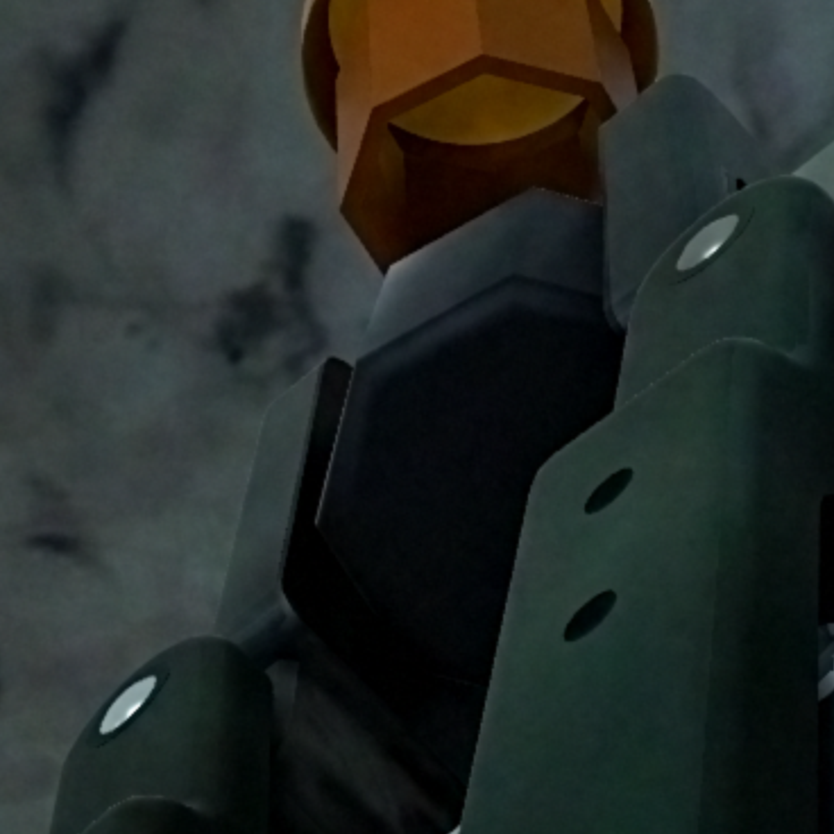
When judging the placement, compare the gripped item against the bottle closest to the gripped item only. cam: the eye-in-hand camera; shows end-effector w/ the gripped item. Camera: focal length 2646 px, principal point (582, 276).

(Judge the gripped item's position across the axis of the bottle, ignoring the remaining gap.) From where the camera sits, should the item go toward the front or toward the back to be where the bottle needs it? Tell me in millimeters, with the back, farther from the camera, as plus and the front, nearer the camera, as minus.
-3.4 mm
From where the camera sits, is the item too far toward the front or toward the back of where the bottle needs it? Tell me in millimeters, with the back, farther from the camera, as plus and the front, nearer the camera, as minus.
+3.4 mm
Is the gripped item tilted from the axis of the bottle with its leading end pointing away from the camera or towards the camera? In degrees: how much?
17° away
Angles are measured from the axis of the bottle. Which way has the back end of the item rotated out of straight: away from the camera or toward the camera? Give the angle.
Toward the camera, 17°
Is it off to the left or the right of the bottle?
right
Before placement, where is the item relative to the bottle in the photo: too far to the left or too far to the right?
It's too far to the right.
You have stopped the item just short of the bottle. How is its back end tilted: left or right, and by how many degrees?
Left, 6°
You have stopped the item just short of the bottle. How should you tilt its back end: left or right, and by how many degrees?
Right, 6°
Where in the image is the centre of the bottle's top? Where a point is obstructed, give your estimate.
(497, 192)
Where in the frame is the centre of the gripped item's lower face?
(563, 380)
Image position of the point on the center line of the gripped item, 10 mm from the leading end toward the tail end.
(556, 436)
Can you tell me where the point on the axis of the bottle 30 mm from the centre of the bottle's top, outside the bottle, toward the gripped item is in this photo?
(529, 455)
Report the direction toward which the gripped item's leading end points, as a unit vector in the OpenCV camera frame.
[0.04, -0.30, 0.95]
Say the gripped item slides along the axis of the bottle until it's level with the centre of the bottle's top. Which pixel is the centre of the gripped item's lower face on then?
(541, 228)
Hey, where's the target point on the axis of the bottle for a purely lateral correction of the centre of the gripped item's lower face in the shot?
(515, 343)
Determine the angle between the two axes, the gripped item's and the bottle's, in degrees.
18
